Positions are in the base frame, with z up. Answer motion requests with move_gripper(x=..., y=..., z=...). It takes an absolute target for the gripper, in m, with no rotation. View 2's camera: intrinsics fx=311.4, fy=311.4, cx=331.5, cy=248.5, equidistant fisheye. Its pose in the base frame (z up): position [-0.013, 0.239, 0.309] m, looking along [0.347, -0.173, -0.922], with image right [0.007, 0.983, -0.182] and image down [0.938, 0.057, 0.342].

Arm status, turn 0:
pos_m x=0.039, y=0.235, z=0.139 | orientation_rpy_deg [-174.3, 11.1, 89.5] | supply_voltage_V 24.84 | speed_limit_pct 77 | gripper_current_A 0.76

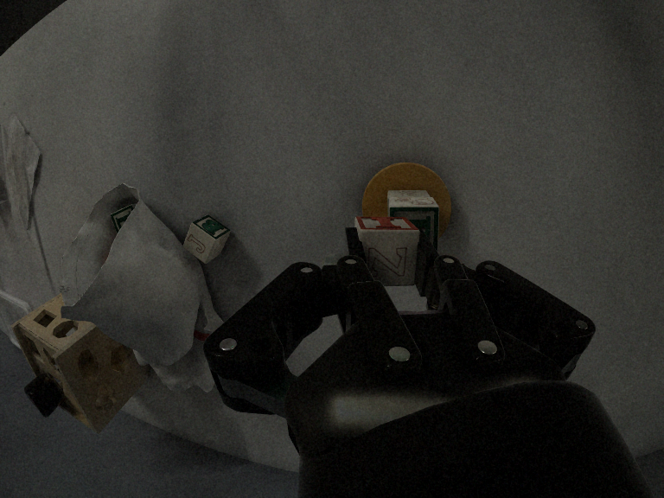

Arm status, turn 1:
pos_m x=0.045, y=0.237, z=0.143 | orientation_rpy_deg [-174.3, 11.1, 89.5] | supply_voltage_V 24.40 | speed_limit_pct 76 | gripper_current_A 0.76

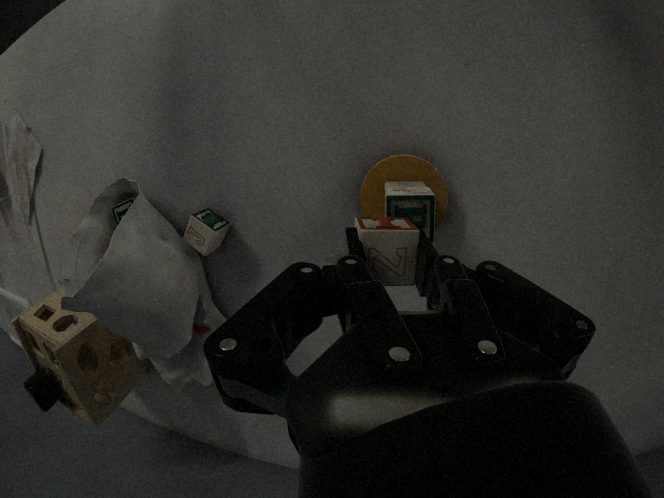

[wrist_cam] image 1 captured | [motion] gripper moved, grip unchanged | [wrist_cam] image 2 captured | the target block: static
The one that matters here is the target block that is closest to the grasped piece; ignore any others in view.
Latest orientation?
[-174.3, 11.1, 89.5]
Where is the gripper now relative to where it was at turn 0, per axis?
x=0.006, y=0.002, z=0.004
